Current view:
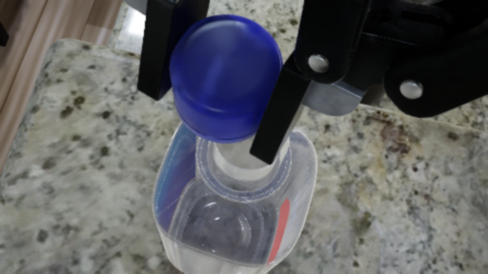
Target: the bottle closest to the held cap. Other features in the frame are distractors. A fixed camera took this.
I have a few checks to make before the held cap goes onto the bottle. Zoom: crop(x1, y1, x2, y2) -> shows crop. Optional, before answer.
crop(70, 0, 310, 240)
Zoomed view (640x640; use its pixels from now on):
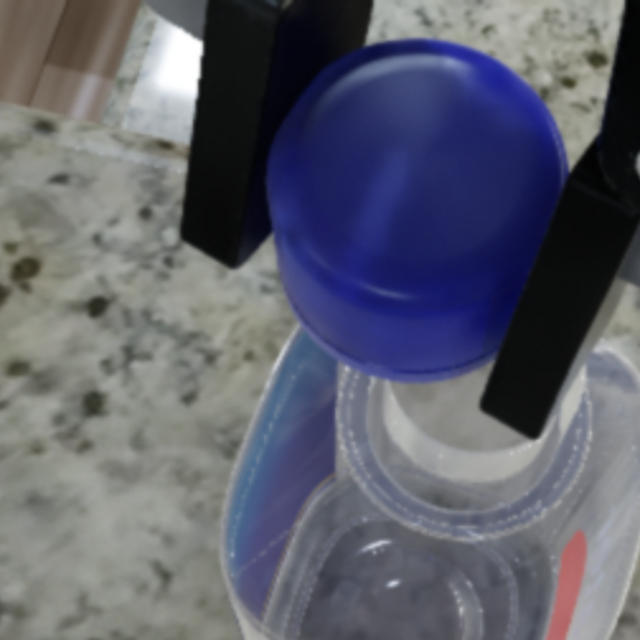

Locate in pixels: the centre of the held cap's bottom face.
[415, 253]

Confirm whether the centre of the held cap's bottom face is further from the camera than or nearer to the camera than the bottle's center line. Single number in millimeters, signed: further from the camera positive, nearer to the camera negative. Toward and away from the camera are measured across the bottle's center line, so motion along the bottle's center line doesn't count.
8

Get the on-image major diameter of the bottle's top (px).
216

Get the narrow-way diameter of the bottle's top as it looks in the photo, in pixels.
200

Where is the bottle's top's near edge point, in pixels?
[460, 465]

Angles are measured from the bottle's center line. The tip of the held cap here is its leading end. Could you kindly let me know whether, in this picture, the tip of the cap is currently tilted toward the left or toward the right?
The tip is tilted toward the right.

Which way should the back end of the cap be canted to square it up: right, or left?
It should be canted right.

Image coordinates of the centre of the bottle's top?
[479, 363]

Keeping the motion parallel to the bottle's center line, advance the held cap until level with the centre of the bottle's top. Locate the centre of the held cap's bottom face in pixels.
[410, 288]

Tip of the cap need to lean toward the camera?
Yes

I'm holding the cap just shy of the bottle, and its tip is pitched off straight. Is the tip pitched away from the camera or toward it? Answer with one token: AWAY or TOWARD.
AWAY

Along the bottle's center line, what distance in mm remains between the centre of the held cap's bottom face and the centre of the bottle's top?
10 mm
